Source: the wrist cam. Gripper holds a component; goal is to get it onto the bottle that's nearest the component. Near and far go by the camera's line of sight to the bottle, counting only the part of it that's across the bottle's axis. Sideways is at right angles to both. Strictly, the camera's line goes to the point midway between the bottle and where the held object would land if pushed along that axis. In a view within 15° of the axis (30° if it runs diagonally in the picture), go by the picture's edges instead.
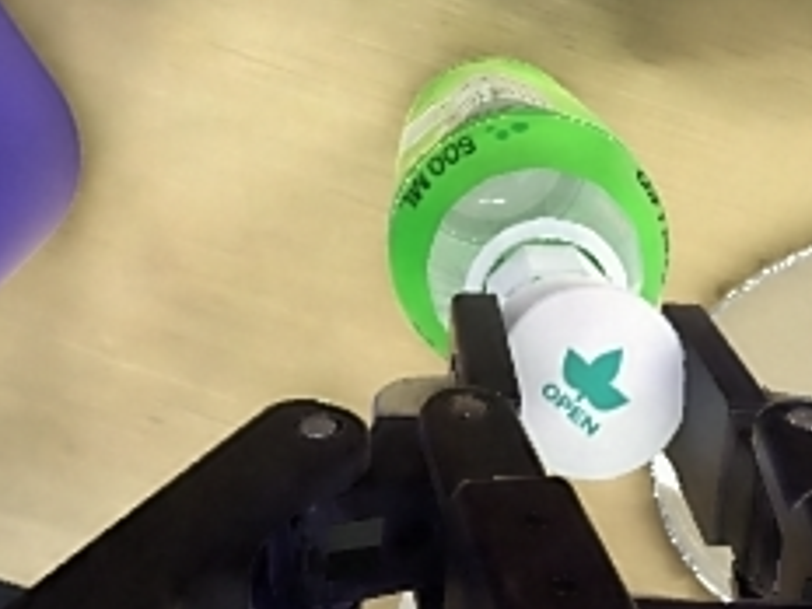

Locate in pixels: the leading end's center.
(568, 361)

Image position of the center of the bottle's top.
(557, 332)

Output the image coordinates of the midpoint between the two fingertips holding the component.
(571, 350)

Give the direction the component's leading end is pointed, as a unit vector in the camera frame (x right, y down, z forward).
[0.00, 0.02, 1.00]

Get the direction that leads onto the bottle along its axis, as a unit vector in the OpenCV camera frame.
[0.03, -0.21, 0.98]

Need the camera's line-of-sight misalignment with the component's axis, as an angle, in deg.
13°

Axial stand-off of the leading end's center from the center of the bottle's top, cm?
0.89 cm

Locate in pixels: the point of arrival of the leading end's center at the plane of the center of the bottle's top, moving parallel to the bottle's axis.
(561, 343)

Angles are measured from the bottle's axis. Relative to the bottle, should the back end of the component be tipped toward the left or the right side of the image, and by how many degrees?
Toward the left side, 7 degrees

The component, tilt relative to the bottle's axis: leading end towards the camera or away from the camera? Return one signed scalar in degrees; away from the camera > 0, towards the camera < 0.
12

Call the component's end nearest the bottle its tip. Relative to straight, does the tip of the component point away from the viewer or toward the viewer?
away

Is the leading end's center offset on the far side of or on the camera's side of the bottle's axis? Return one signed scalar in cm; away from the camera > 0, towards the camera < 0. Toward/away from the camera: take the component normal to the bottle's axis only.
0.22
